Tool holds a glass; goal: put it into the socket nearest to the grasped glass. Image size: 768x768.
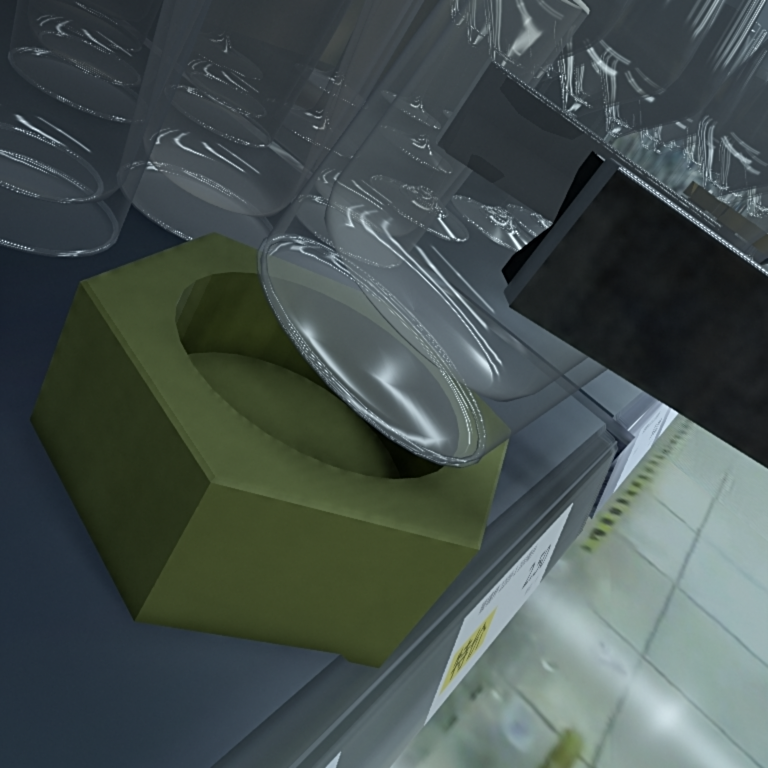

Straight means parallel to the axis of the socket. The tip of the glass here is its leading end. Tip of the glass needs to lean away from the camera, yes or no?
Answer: Yes
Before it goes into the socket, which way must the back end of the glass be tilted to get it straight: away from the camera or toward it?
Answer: The back end must be tilted 4° toward the camera.
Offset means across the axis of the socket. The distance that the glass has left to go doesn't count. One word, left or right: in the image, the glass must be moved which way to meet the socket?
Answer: left
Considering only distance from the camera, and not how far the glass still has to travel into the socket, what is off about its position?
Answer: It is too close to the camera
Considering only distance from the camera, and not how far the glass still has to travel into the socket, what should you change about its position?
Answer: Move it farther from the camera
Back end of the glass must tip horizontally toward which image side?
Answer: Left
